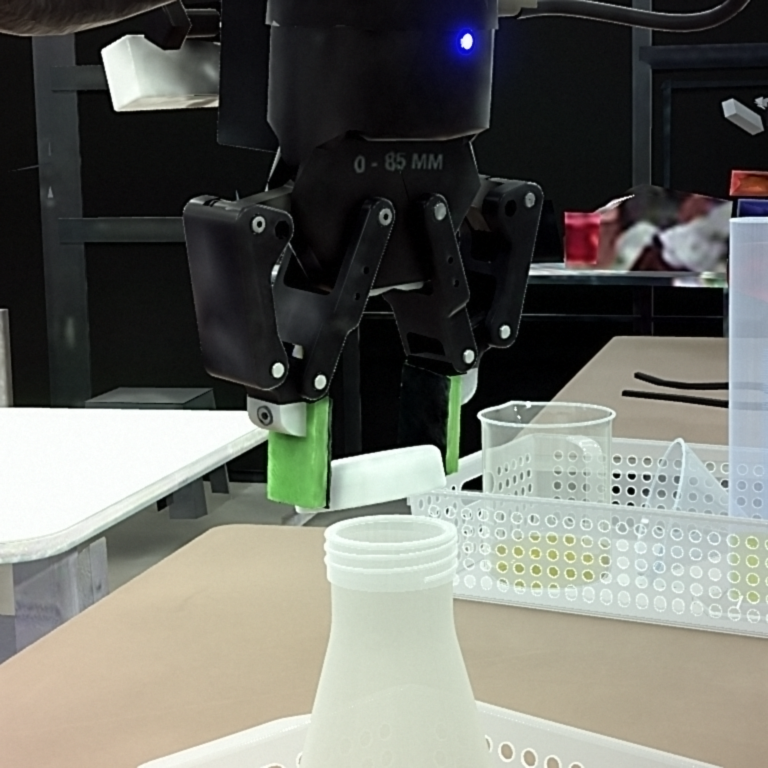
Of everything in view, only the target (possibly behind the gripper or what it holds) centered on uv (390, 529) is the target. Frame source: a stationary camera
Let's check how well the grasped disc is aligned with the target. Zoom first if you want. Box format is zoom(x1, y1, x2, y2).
zoom(190, 400, 510, 720)
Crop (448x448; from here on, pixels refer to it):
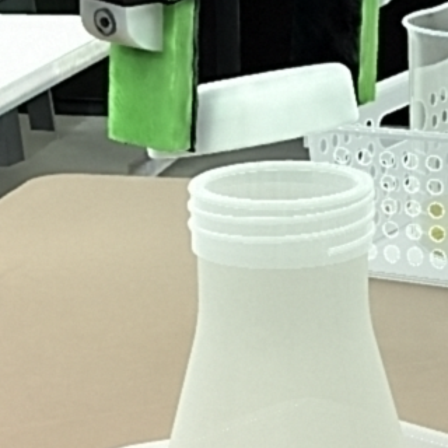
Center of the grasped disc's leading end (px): x=254, y=139
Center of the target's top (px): x=281, y=180
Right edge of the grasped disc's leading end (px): x=359, y=119
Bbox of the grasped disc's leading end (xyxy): [149, 118, 359, 159]
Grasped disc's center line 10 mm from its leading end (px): x=247, y=99
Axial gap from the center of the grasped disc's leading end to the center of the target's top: 8 mm
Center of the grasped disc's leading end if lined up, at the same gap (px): x=280, y=147
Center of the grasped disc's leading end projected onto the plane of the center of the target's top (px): x=255, y=171
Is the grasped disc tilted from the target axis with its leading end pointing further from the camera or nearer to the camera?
Nearer
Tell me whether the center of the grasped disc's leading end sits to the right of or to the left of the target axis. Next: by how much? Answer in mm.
Left, 6 mm
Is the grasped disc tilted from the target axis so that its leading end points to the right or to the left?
Right
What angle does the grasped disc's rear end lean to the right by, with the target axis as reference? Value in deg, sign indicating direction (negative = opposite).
-9
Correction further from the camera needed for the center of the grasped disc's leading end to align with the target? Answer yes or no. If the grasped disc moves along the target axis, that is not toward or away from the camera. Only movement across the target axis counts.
No
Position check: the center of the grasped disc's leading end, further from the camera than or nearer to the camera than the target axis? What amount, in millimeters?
Further, 11 mm
